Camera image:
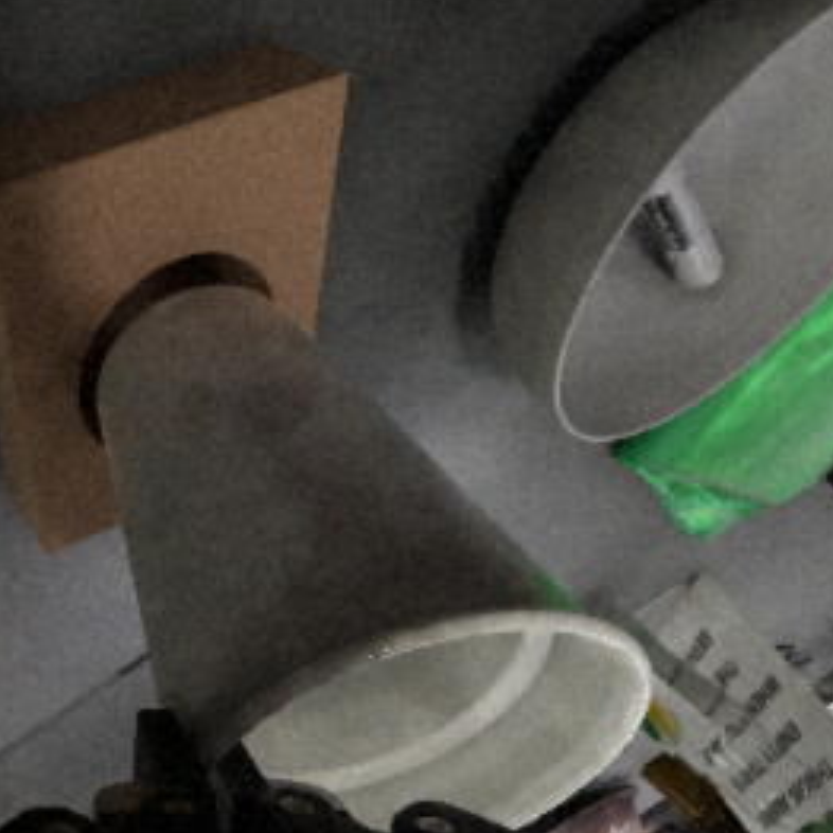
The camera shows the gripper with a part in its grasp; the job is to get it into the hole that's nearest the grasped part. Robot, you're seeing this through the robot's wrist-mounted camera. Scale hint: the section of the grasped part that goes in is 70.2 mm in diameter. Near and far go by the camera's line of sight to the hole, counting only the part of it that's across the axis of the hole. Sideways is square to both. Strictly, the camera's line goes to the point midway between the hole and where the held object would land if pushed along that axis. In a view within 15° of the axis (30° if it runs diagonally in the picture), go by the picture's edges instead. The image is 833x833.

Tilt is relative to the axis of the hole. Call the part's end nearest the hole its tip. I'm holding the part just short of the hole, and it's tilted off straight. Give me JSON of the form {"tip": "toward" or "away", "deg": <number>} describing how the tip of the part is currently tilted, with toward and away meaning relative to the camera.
{"tip": "away", "deg": 12}

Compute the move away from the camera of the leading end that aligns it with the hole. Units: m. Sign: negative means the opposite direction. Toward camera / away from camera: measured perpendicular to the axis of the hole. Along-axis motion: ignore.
0.0004

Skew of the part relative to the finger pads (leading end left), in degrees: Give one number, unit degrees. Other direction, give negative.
7

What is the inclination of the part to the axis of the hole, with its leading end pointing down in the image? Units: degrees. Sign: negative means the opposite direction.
-11

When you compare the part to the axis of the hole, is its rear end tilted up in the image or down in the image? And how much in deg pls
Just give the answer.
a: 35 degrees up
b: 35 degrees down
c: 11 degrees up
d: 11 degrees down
d
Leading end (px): (195, 380)
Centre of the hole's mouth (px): (179, 364)
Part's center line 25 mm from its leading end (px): (218, 424)
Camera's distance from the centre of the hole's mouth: 28.1 cm
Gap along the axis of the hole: 0.0107 m
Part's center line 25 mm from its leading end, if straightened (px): (239, 421)
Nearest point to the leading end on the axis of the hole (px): (196, 380)
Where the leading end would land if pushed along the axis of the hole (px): (178, 364)
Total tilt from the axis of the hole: 16 degrees
